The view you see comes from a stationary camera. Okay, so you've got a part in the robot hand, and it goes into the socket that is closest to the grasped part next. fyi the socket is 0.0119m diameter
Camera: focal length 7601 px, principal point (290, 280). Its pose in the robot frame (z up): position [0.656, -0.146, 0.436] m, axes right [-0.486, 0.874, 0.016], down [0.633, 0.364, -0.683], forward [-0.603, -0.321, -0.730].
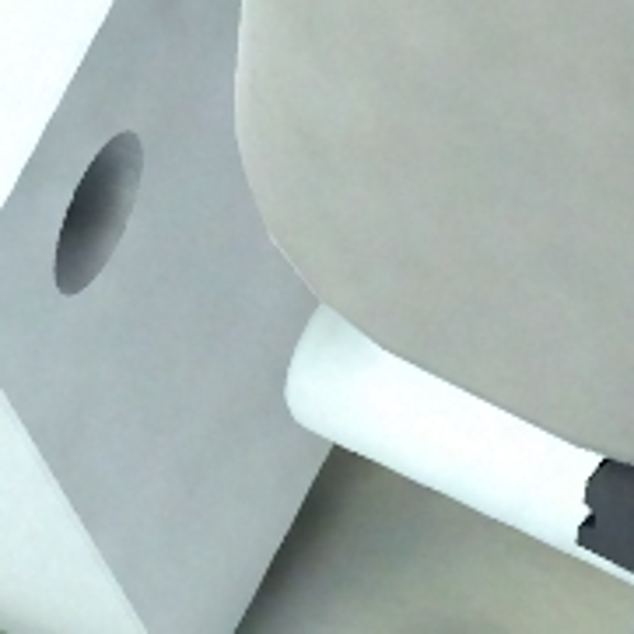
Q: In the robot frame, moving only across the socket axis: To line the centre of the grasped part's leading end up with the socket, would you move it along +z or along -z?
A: +z

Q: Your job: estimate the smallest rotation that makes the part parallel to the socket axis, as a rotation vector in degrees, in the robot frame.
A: [0, 0, 1]

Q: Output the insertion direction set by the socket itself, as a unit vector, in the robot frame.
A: [0.00, -1.00, 0.00]

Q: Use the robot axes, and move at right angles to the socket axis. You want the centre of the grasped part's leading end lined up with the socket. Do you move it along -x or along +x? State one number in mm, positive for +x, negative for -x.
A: 0.3

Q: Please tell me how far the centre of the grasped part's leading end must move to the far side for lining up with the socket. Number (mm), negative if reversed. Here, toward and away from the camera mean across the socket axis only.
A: -4.0

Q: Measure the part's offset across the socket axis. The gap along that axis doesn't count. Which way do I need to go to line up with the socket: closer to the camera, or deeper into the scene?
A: Closer to the camera.
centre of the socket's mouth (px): (98, 213)
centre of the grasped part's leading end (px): (313, 349)
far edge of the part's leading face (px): (335, 358)
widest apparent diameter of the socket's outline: 177 px
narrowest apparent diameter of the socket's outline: 61 px
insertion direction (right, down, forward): [-0.87, -0.36, 0.32]
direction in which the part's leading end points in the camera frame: [-0.87, -0.37, 0.33]

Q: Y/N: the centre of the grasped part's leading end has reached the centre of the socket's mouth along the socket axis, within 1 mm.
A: no
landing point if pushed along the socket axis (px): (101, 260)
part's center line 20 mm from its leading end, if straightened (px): (578, 460)
